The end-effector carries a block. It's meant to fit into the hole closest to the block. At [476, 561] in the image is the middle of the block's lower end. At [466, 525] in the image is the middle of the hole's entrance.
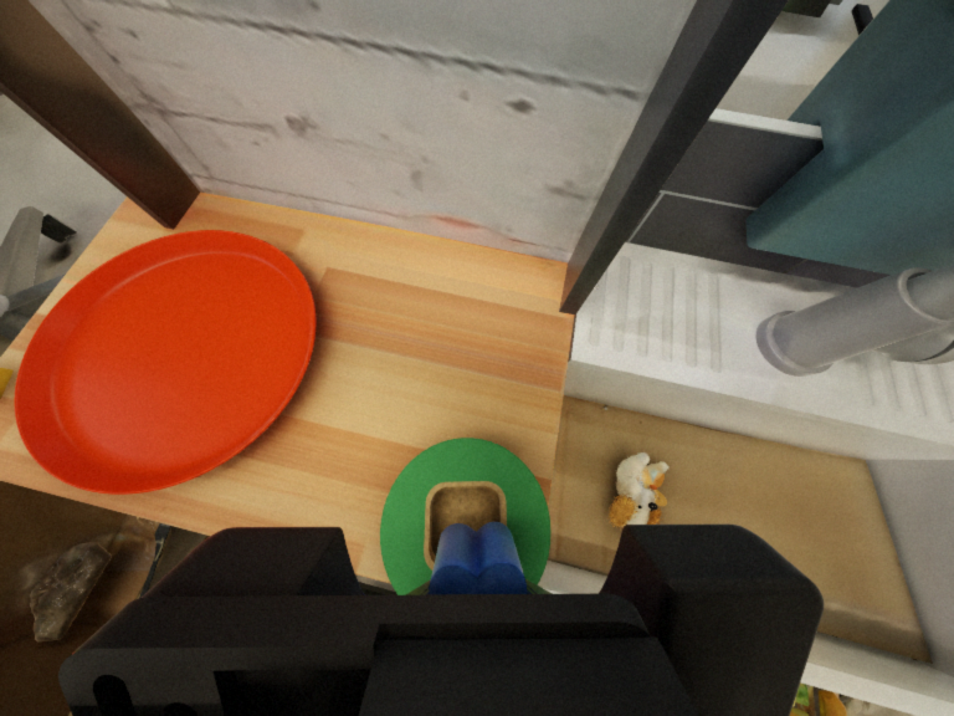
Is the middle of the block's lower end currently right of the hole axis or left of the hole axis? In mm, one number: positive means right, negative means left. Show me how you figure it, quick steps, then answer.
Leading end at [476, 561], hole at [466, 525]
Gap along the axis ≈ 3.8 mm
Pushed straight in, it lands at [476, 559]
Its miss has a component of 10.8 px right
Scale that way ≈ 1.97 px/mm
Offset = 10.8 / 1.97 = 5.5 mm
=> 5.5

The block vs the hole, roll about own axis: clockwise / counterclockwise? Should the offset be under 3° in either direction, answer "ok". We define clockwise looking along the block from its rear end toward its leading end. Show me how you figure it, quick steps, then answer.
Across its leading end, its midline runs from [439, 563] to [513, 560]
Matched to the hole, that would run from [439, 562] to [513, 561]
So it's rolled about 1° counterclockwise
=> ok

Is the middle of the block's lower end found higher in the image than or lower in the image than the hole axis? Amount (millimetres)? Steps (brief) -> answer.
Leading end at [476, 561], hole at [466, 525]
Gap along the axis ≈ 3.8 mm
Pushed straight in, it lands at [476, 559]
Its miss has a component of 33.5 px down in the image
Scale that way ≈ 2.26 px/mm
Offset = 33.5 / 2.26 = 14.8 mm
=> lower, 14.8 mm

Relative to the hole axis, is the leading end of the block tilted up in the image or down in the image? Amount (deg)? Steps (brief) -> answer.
Leading end at [476, 561]
20 mm back along its center line: [477, 586]
If it were straight, that would be at [477, 577]
The difference has a component of 9.4 px down in the image
At about 2.8 px/mm, that's 9.4 / 2.8 = 3.4 mm
Its rear end leans asin(3.4 / 20) = 10° that way, so its leading end points up in the image
=> up, 10°

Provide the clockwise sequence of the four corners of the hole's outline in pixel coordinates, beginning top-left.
[430, 487], [500, 485], [503, 567], [428, 569]

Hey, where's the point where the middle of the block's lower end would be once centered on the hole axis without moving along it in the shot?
[465, 527]

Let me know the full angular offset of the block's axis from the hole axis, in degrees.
10°
